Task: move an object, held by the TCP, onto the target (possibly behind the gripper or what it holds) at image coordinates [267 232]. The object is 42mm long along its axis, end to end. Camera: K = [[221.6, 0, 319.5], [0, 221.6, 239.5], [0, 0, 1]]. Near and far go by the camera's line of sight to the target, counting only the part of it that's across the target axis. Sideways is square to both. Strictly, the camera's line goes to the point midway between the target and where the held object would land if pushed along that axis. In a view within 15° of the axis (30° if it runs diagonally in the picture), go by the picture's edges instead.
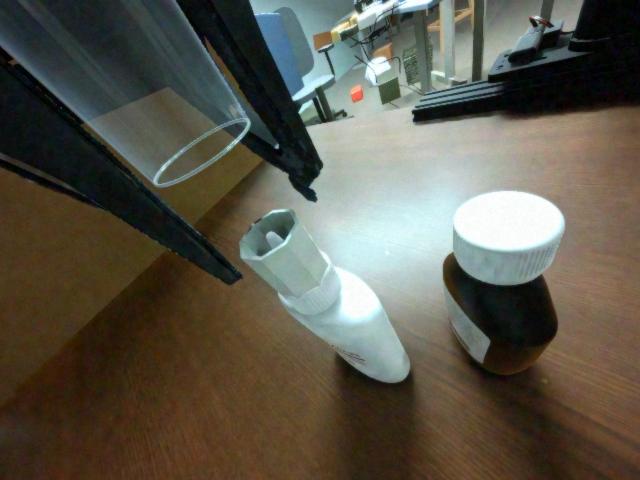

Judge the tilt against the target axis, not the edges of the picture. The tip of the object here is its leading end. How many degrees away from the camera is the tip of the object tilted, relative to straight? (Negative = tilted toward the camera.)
3°

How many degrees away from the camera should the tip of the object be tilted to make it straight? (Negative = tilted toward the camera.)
-3°

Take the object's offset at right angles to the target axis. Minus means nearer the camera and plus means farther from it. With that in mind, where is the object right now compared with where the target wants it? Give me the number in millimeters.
+2.7 mm

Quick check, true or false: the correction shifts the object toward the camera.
True

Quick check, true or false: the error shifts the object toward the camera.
False
